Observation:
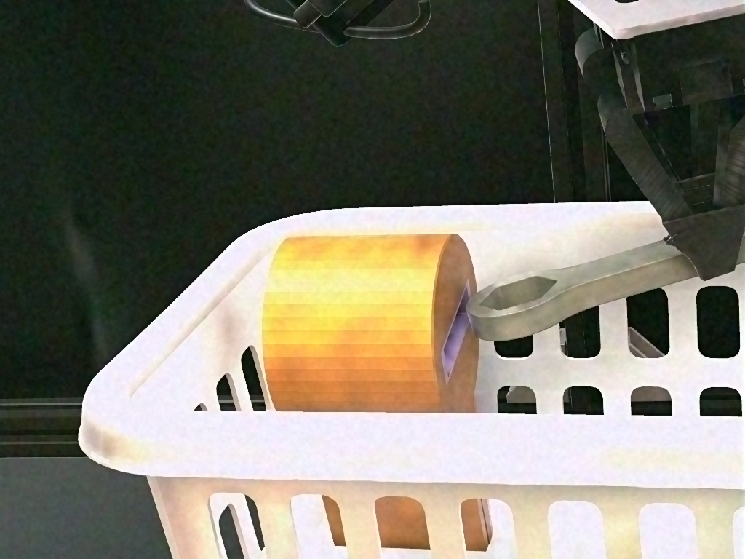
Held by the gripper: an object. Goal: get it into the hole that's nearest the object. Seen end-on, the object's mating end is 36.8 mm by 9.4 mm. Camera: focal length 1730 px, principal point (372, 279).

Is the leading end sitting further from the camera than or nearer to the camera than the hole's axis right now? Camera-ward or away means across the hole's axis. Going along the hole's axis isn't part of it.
Further

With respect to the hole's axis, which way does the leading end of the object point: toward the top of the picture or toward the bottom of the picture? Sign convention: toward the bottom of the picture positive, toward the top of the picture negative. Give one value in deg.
16

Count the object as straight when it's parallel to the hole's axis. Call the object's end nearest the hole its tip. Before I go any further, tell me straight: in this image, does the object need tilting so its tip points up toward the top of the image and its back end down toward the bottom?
Yes

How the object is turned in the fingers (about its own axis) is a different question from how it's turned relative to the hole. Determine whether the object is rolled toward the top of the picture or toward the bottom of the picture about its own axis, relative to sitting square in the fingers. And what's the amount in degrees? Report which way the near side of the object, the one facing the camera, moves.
Up, 10 degrees

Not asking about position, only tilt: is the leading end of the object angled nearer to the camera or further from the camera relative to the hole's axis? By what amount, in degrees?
Nearer, 8 degrees

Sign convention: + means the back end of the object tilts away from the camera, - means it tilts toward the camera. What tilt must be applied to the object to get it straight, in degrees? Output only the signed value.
-8

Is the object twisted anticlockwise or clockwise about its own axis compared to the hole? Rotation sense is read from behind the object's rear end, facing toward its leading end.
Clockwise

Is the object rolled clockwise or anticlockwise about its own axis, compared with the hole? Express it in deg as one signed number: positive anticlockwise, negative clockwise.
-11

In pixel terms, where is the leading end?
(469, 319)

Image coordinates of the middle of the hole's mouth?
(457, 330)

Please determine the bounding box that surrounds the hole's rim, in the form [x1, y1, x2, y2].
[443, 286, 470, 377]

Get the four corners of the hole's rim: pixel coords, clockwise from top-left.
(466, 286), (470, 313), (448, 377), (443, 349)

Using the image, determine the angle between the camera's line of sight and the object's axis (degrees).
85 degrees

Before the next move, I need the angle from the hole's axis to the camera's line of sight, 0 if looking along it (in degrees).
76 degrees

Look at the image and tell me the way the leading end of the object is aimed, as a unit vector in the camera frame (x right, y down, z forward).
[-0.95, 0.28, 0.13]

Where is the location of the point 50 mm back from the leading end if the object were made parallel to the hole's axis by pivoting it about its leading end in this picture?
(616, 319)

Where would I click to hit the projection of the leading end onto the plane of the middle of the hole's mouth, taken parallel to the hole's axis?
(463, 319)
